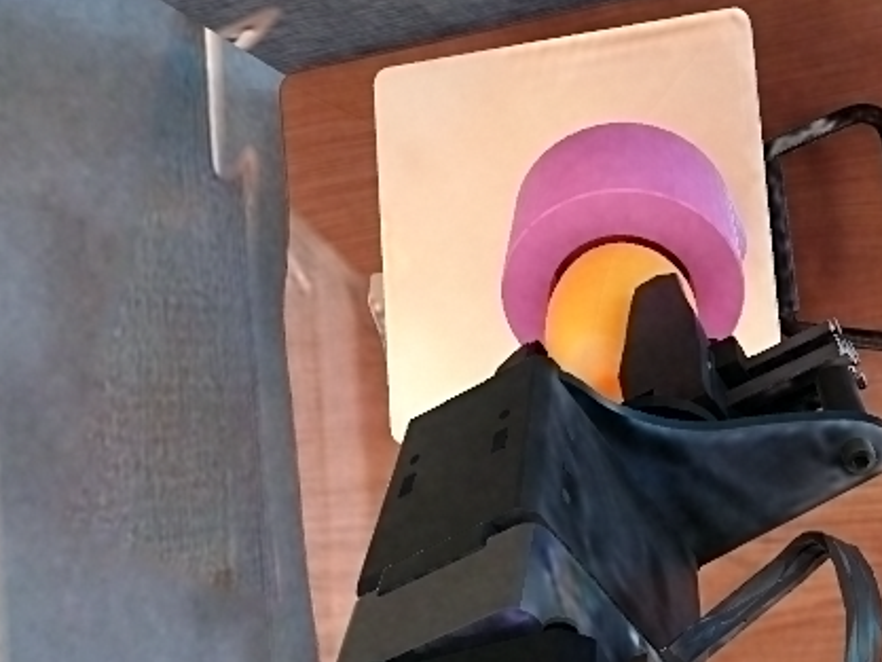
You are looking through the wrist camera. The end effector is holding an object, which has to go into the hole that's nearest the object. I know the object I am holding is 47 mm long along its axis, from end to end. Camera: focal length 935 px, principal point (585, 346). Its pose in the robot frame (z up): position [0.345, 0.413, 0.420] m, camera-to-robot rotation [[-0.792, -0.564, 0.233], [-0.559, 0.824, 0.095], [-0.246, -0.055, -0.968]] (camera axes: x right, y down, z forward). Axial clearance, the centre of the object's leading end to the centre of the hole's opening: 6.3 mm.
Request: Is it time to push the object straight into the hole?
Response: Not yet. Swing the object's tail end 8° right and 18° farther from the camera, pivoting on its leading end. Shift the object 0.7 mm left. Then push it straight in.
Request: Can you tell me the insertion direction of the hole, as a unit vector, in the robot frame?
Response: [0.50, -0.44, -0.74]
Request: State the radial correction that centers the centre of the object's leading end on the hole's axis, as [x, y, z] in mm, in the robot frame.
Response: [0.6, 0.4, 0.2]
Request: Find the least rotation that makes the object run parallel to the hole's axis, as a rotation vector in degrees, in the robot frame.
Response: [-12, -16, 1]
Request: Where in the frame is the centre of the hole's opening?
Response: (622, 298)
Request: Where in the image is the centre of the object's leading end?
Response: (625, 313)
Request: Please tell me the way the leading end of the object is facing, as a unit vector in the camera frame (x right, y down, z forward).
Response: [0.17, -0.32, 0.93]
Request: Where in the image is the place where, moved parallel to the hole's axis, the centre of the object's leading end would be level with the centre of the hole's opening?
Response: (625, 298)
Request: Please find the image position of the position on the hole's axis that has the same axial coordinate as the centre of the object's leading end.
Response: (622, 312)
